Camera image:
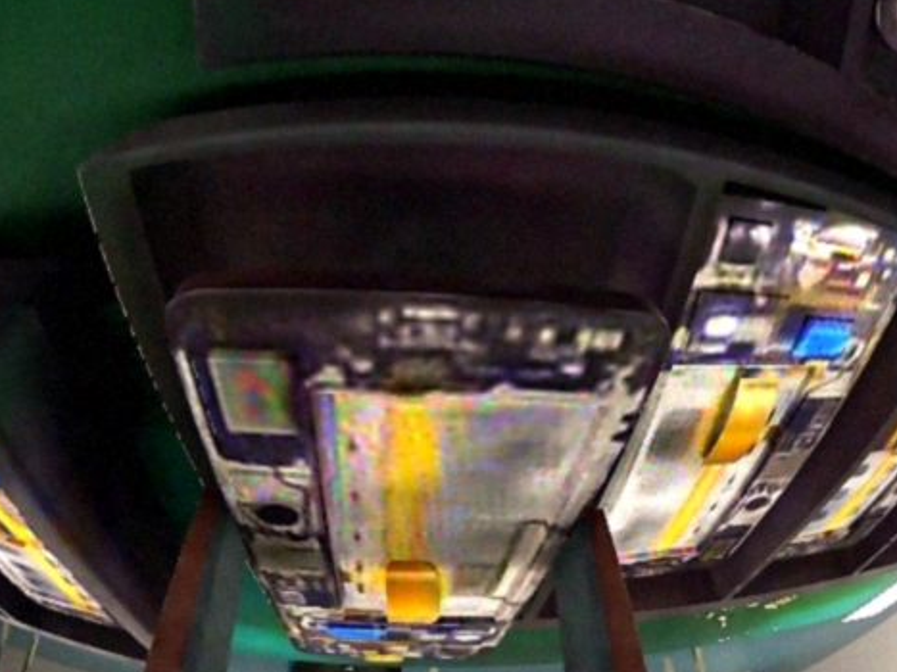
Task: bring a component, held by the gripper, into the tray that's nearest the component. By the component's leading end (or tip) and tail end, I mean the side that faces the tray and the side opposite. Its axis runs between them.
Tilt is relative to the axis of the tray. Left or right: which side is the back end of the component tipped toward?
Right

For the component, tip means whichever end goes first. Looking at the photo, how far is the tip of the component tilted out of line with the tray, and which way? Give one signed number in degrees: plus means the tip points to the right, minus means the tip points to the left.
-2°

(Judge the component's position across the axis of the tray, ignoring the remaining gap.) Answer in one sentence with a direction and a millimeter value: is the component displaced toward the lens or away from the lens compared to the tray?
It is displaced 7.9 mm away from the lens.

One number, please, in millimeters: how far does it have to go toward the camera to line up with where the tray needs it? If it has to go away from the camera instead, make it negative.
+7.9 mm

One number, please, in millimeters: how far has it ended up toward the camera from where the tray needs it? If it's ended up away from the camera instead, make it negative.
-7.9 mm

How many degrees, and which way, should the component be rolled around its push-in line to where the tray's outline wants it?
3° counterclockwise.

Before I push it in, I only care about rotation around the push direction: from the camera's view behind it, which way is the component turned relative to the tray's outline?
Clockwise

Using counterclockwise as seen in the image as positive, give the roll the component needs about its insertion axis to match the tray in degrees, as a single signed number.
3

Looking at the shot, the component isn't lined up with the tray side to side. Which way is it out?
Left
